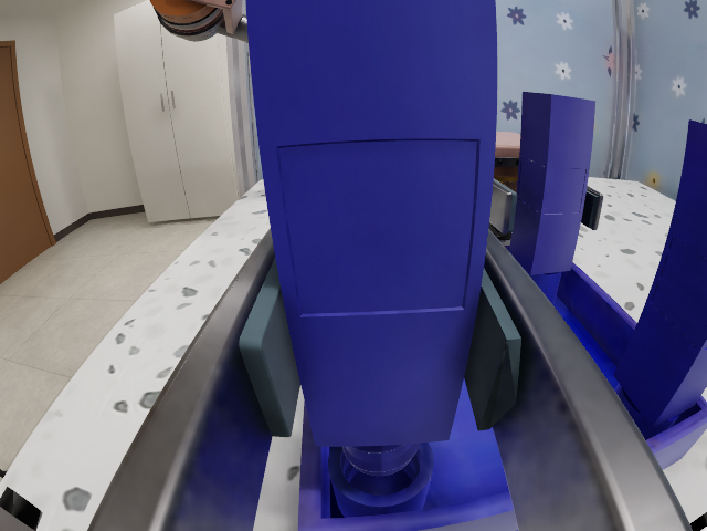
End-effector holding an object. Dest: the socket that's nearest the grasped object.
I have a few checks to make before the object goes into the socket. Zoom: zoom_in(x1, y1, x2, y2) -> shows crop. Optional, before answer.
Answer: zoom_in(130, 121, 540, 531)
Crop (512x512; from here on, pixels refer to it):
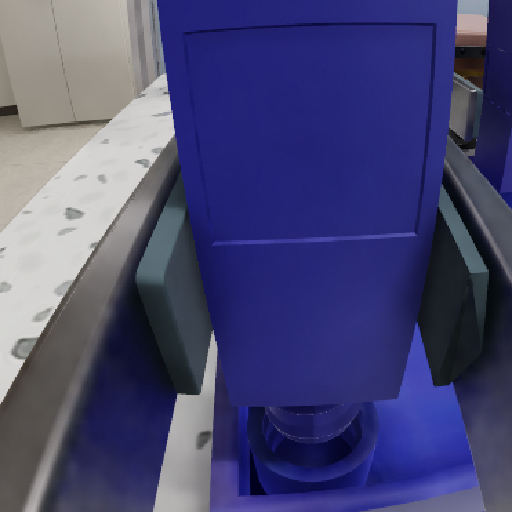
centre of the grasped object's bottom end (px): [311, 408]
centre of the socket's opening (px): [312, 423]
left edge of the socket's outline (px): [261, 423]
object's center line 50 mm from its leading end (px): [310, 247]
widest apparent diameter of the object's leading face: 85 px
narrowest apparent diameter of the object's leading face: 69 px
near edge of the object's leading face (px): [311, 445]
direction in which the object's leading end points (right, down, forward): [0.05, 0.88, 0.48]
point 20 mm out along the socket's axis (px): [312, 378]
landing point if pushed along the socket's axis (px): [311, 417]

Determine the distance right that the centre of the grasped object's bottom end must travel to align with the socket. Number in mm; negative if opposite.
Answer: 0.3

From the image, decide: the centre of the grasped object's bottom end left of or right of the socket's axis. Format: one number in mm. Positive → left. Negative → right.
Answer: 0.3

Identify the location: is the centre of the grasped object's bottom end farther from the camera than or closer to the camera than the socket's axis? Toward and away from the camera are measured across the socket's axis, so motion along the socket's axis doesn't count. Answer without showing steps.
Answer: farther

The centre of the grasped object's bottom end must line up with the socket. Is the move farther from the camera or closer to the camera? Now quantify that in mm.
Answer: closer, 1.8 mm

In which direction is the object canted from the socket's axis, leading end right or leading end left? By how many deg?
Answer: left, 0.5°

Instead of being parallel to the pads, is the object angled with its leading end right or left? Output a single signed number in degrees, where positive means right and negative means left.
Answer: 0.0
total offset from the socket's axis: 1.8 mm
